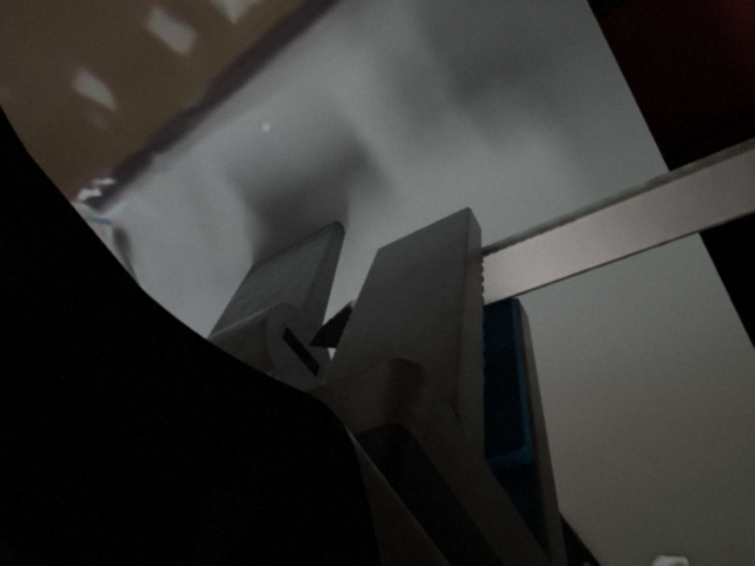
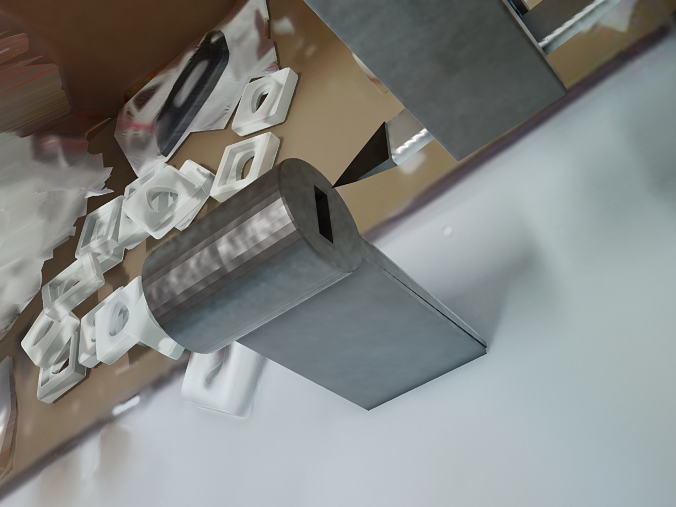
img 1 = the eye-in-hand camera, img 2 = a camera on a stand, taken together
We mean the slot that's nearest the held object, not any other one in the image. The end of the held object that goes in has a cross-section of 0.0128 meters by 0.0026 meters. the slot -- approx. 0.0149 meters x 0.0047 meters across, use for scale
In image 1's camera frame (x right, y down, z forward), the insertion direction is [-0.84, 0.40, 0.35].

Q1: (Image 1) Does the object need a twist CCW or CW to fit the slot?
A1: It needs a 6° twist CCW.
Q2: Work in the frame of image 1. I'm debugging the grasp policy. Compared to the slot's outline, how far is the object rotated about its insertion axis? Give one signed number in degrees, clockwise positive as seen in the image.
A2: 6°
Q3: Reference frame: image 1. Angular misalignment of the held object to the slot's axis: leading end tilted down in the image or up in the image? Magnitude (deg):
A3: up, 3°
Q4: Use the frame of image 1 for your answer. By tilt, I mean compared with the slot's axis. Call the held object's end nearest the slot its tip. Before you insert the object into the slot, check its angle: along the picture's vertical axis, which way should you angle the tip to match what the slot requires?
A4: Down
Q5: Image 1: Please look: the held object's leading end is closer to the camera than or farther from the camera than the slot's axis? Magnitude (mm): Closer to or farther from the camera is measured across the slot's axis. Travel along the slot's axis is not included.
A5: closer, 3.6 mm
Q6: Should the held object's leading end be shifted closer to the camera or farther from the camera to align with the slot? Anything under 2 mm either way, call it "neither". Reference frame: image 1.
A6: farther
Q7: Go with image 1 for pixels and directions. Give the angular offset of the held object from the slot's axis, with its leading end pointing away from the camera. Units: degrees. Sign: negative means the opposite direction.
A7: 4
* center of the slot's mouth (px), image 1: (301, 352)
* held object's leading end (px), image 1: (308, 345)
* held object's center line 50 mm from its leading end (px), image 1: (492, 275)
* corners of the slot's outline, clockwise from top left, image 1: (286, 326), (319, 365), (316, 377), (282, 337)
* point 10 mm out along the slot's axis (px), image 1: (332, 338)
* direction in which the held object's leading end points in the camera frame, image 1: [-0.83, 0.35, 0.43]
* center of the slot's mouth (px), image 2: (323, 213)
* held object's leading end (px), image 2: (331, 188)
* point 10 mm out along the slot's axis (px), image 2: (359, 190)
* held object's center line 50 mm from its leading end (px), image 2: (527, 38)
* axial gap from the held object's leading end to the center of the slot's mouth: 4.6 mm
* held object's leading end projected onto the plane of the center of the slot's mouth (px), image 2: (314, 199)
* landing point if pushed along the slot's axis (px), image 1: (293, 352)
